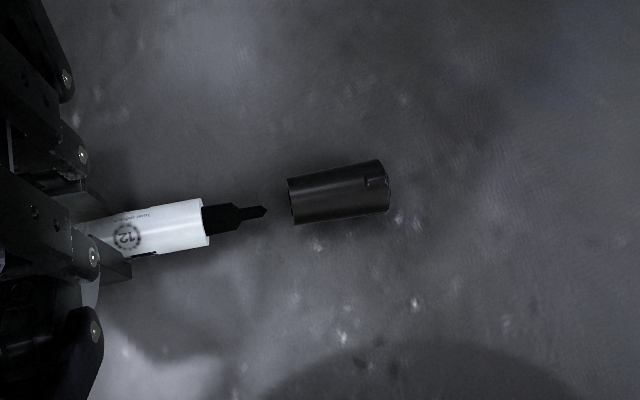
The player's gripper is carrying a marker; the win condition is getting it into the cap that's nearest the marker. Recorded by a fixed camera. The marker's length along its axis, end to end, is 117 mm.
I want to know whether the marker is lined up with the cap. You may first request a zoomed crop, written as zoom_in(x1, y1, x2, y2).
zoom_in(180, 130, 330, 280)
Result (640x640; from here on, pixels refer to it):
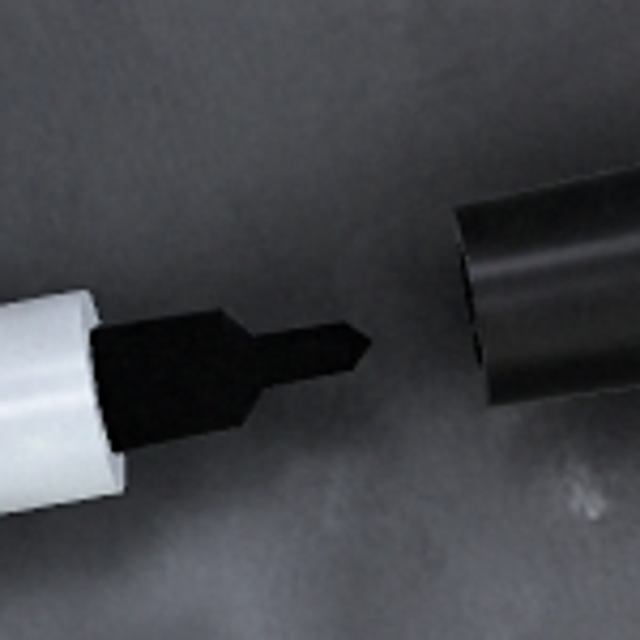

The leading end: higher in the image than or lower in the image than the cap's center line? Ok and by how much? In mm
1 mm lower

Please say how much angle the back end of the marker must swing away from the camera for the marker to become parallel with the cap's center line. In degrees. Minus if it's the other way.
+1

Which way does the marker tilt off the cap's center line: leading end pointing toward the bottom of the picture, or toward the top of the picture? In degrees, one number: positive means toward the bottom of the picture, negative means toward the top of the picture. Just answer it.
0

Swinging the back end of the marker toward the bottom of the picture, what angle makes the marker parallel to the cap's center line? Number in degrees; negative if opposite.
0

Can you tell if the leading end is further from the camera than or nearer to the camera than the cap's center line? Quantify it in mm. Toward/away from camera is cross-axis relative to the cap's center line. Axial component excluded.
Can't tell exactly from this view: probably between 10 mm nearer and 19 mm further. A closer look or another angle would help.
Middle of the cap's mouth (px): [470, 307]
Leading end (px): [373, 341]
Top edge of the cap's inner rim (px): [458, 239]
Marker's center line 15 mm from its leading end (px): [181, 376]
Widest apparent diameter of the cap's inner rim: 135 px
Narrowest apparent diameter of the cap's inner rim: 6 px
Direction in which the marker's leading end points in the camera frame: [0.98, -0.18, 0.11]
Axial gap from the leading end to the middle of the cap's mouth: 8 mm
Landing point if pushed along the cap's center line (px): [472, 323]
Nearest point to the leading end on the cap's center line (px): [371, 325]
